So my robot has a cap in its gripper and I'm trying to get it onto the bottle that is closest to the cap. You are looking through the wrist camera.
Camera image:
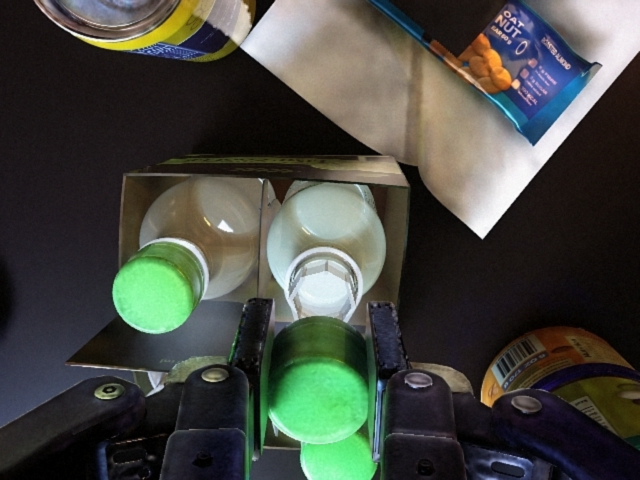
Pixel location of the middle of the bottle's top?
[322, 303]
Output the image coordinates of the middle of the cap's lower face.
[319, 360]
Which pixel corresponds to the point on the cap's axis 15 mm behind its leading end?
[318, 395]
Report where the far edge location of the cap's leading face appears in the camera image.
[316, 403]
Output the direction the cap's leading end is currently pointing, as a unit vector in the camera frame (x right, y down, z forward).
[0.02, -0.37, 0.93]
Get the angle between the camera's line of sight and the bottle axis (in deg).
19°
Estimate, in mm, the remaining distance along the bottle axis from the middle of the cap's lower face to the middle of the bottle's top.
36.8 mm
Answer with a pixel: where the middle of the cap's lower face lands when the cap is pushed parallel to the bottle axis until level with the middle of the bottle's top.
[322, 311]
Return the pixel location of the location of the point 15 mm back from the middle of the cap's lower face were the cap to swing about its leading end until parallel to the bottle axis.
[317, 386]
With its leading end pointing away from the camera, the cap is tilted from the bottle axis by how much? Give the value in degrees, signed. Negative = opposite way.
-9
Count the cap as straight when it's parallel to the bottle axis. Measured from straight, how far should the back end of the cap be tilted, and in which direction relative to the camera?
9°, toward the camera
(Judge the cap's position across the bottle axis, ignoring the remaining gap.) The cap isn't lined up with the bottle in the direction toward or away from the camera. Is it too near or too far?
Too far
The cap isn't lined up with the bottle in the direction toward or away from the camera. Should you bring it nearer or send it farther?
Nearer
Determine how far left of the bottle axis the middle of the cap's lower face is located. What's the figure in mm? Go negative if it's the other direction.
-0.4
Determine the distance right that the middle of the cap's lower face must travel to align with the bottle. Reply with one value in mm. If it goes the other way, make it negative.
-0.4
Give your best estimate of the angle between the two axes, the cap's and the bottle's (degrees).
9°
